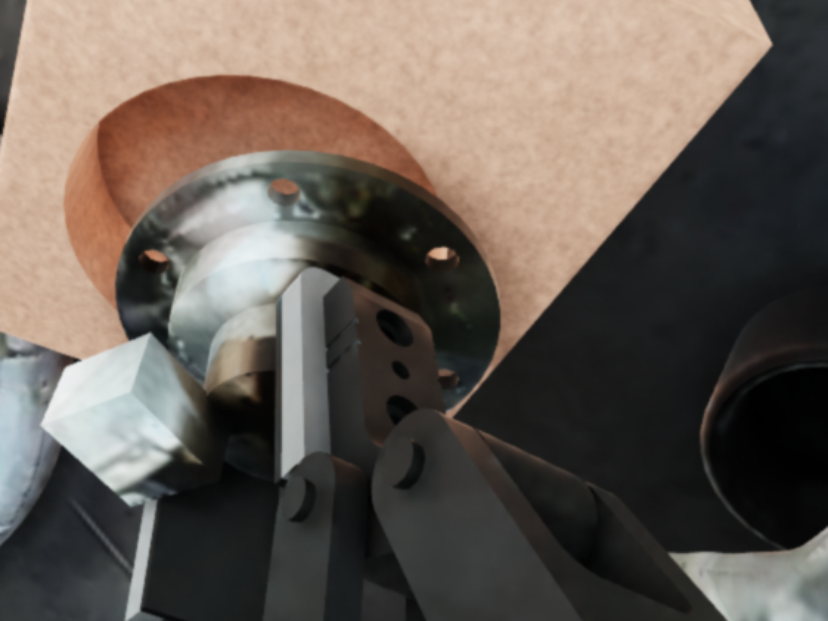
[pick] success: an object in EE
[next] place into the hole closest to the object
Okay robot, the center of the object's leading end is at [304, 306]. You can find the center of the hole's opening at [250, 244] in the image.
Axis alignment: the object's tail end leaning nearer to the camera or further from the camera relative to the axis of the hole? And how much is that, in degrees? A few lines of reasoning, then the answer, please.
If it were straight, the object would be seen about 45° from end-on
It's seen about 43° from end-on
Its tail end leans 45 - 43 = 2° nearer to the camera, so its leading end points further from the camera
Final answer: 2° nearer
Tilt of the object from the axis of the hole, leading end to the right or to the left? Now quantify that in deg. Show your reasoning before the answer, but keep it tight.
Leading end at [304, 306]
30 mm back along its center line: [284, 433]
If it were straight, that would be at [281, 436]
The difference has a component of 1.2 px to the right
At about 6.22 px/mm, that's 1.2 / 6.22 = 0.2 mm
Its tail end leans asin(0.2 / 30) = 0° that way
Final answer: 0°
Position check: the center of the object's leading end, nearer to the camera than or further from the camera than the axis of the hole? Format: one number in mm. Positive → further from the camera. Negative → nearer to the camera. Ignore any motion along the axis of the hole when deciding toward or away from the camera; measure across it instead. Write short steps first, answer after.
Leading end at [304, 306], hole at [250, 244]
Gap along the axis ≈ 10.3 mm
Pushed straight in, it lands at [311, 269]
Its miss has a component of 11.8 px further from the camera
Scale that way ≈ 3.81 px/mm
Offset = 11.8 / 3.81 = 3.1 mm
Final answer: 3.1
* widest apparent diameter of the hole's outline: 389 px
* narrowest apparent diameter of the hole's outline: 289 px
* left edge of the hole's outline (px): [63, 203]
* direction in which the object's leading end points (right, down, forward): [0.15, -0.63, 0.76]
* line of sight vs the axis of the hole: 42°
